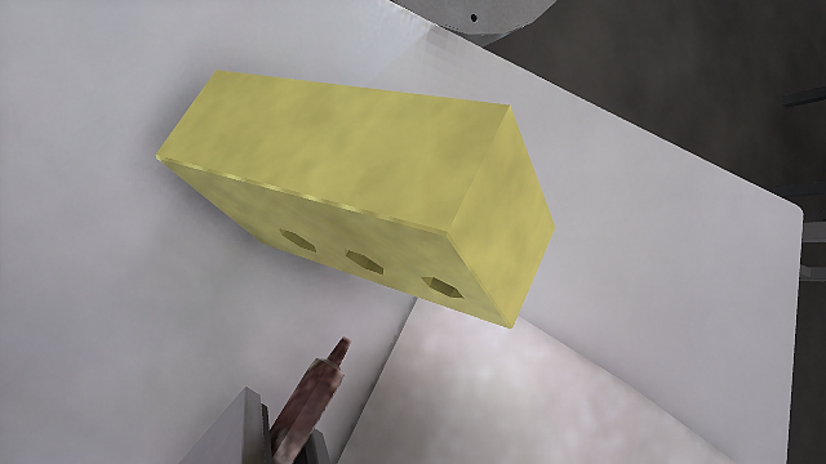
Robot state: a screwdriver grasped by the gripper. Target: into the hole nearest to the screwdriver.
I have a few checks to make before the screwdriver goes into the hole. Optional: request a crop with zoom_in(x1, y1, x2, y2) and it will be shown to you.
zoom_in(160, 124, 500, 464)
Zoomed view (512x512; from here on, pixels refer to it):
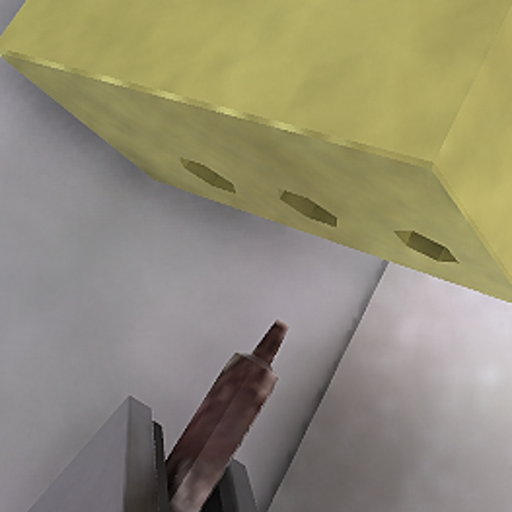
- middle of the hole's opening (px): (307, 208)
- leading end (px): (283, 323)
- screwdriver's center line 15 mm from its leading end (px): (225, 416)
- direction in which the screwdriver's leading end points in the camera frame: [0.49, -0.80, 0.35]
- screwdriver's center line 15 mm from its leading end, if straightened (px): (232, 420)
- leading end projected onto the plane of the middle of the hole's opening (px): (335, 222)

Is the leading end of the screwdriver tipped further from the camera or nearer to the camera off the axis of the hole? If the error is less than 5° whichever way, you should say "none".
none

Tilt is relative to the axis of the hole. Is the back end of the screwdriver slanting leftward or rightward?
It slants leftward.

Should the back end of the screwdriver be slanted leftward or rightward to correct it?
It should be slanted rightward.
